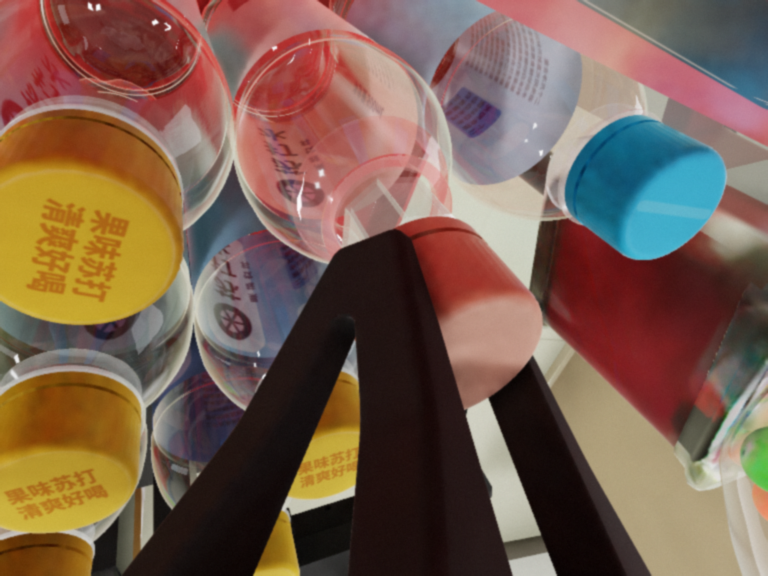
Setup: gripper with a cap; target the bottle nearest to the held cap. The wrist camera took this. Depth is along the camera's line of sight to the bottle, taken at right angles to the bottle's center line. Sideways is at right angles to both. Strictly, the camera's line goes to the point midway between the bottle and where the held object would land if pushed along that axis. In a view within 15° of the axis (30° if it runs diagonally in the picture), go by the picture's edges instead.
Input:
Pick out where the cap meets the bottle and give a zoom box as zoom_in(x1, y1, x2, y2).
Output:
zoom_in(230, 140, 470, 380)
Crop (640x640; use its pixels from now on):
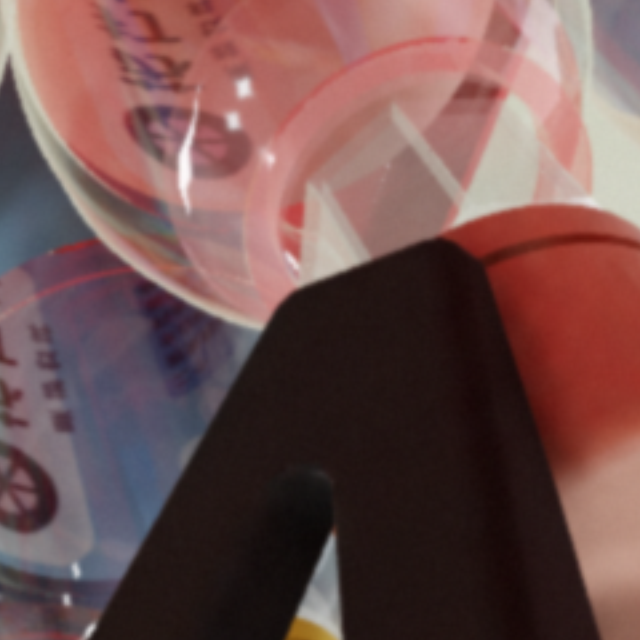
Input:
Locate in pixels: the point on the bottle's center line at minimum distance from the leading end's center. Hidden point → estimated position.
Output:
(549, 394)
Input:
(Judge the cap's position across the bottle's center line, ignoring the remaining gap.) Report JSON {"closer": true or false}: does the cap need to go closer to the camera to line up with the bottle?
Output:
{"closer": false}
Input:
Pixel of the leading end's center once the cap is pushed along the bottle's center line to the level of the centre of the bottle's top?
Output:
(454, 324)
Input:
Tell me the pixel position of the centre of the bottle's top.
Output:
(507, 333)
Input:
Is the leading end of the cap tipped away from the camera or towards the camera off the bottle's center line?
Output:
Towards
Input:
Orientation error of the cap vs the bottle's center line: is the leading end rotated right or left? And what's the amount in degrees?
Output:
Left, 1 degree
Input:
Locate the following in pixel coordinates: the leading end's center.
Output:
(494, 385)
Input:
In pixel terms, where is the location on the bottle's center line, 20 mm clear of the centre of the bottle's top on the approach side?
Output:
(625, 502)
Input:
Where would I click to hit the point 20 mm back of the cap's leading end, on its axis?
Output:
(636, 590)
